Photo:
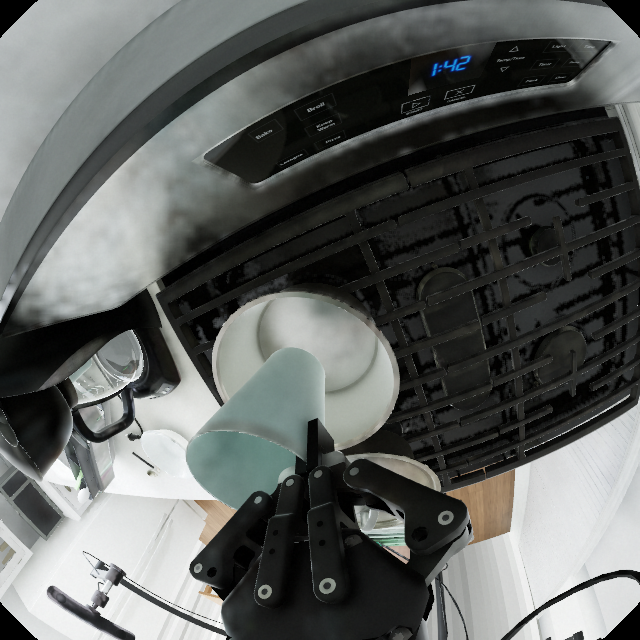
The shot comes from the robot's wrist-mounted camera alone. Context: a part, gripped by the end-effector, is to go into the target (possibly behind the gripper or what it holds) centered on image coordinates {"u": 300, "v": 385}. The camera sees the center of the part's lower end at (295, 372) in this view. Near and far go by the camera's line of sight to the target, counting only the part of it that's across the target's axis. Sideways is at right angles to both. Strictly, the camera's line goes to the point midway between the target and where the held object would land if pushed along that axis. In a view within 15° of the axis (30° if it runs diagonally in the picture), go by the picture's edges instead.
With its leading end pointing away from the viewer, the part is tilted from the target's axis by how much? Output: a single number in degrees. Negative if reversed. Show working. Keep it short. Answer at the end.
If it were straight, the part would be seen about 34° from end-on
It's seen about 34° from end-on
Its tail end leans 34 - 34 = 0°
So: 0
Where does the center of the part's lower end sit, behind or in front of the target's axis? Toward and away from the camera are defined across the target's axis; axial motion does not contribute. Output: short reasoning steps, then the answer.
Leading end at (295, 372), target at (300, 385)
Gap along the axis ≈ 3.3 mm
Pushed straight in, it lands at (296, 370)
Its miss has a component of 12.3 px toward the viewer
Scale that way ≈ 0.85 px/mm
Offset = 12.3 / 0.85 = 14.5 mm
So: in front
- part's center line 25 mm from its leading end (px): (289, 387)
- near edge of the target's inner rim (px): (333, 304)
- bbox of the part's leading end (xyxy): [267, 346, 324, 396]
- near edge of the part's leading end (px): (304, 348)
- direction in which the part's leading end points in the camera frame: [0.14, -0.37, 0.92]
